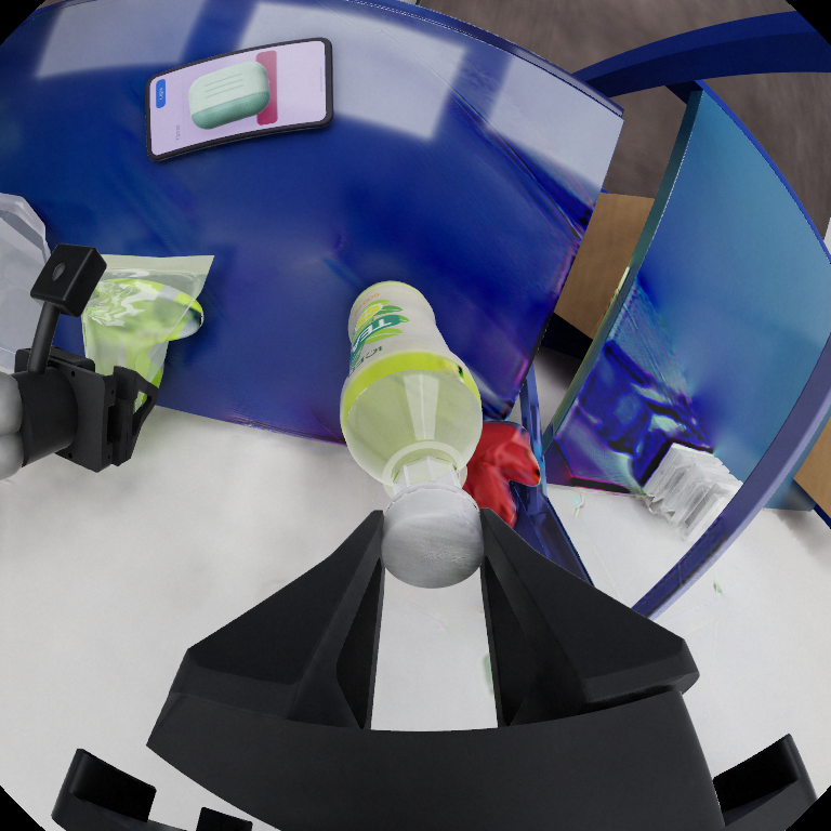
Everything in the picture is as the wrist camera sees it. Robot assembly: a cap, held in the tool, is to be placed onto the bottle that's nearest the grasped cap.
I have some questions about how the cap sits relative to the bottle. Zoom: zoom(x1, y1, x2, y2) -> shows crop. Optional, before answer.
zoom(360, 420, 510, 570)
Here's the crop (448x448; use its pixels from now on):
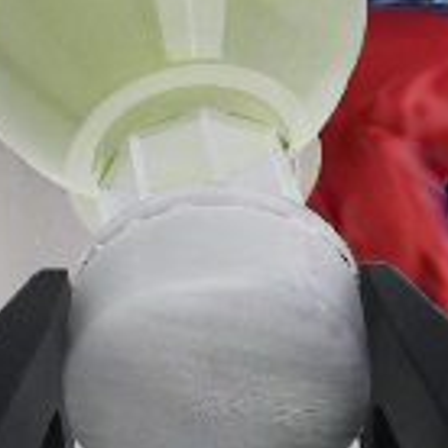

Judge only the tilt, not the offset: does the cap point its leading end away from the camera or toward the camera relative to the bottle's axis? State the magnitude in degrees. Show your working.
If it were straight, the cap would be seen about 49° from end-on
It's seen about 38° from end-on
Its back end leans 49 - 38 = 11° toward the camera, so its leading end points away from the camera
Final answer: Away, 11°

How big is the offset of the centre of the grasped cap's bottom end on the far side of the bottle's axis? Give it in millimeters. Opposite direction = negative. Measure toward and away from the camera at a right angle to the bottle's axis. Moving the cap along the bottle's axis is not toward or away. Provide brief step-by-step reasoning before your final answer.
Leading end at x=216, y=304, bottle at x=214, y=251
Gap along the axis ≈ 11.0 mm
Pushed straight on, it lands at x=199, y=233
Its miss has a component of 21.3 px toward the camera
Scale that way ≈ 5.98 px/mm
Offset = 21.3 / 5.98 = 3.6 mm
Final answer: -3.6

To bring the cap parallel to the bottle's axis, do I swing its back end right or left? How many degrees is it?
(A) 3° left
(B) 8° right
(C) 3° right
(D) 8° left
B

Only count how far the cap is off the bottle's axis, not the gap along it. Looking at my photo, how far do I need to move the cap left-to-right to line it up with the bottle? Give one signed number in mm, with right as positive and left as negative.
+1.2 mm

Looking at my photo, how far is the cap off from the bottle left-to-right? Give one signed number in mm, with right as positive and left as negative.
-1.2 mm

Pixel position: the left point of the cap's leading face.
x=75, y=323

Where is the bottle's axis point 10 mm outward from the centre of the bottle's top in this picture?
x=230, y=315

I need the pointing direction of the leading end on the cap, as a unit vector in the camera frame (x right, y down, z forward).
[0.03, -0.38, 0.92]

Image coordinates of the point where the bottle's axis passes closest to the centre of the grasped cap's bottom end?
x=231, y=322
